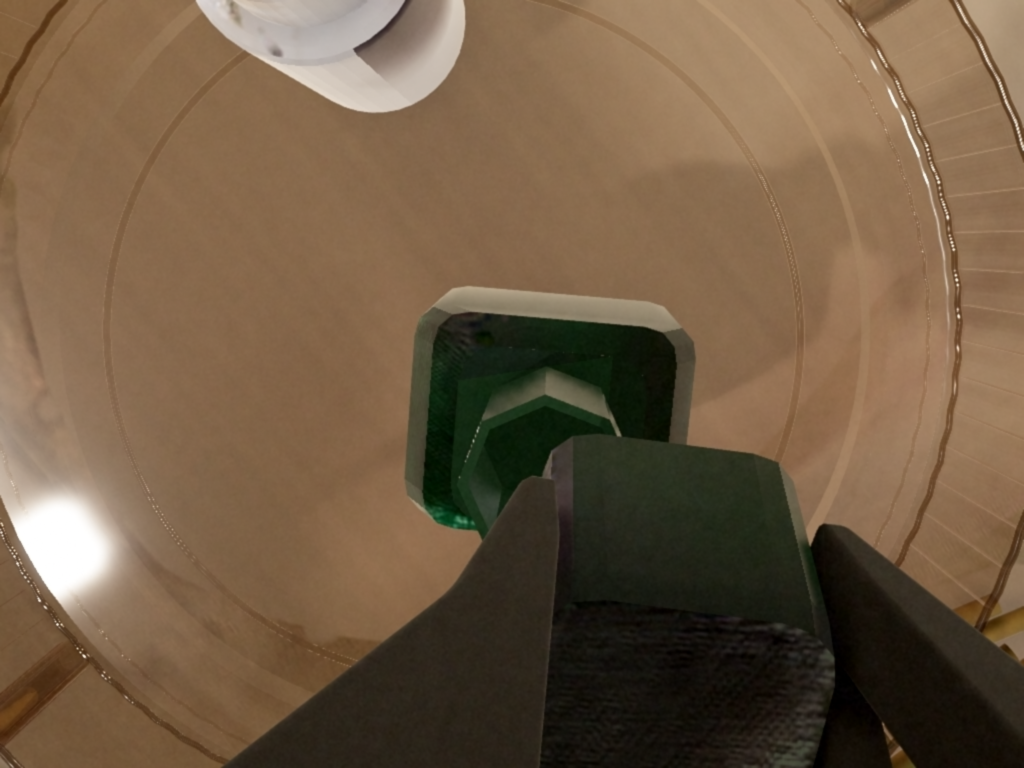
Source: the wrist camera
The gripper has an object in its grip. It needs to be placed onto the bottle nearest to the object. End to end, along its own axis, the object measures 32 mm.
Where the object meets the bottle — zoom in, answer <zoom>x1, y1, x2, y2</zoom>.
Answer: <zoom>424, 168, 1024, 768</zoom>
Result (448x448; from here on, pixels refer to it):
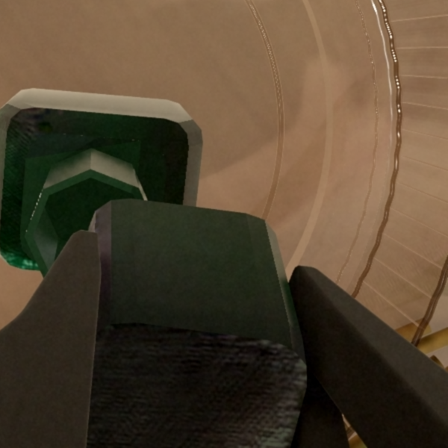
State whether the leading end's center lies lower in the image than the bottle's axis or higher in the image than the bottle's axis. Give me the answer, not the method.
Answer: Lower
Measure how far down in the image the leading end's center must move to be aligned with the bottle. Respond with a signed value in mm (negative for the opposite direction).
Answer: -5.2
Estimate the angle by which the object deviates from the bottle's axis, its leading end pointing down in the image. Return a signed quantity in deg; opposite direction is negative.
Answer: -15
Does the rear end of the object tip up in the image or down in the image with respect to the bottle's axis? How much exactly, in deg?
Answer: Down, 15°
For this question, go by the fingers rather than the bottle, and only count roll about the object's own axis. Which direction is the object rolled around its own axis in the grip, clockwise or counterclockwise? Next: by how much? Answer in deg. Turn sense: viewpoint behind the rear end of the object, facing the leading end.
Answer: Counterclockwise, 3°
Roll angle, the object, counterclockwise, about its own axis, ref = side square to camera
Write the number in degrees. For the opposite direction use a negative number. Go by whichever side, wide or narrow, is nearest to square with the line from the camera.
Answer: -13
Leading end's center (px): (174, 284)
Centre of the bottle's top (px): (91, 235)
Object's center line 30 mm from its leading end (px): (183, 405)
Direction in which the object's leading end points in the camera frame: [0.08, -0.39, 0.92]
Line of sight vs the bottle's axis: 13°
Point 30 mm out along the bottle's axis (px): (90, 284)
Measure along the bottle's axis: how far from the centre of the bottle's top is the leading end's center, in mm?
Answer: Hard to tell from nearly end-on: roughly 6 to 21 mm. A look from the side would help.
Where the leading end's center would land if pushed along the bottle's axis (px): (167, 264)
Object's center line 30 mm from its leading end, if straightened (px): (196, 352)
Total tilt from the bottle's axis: 15°
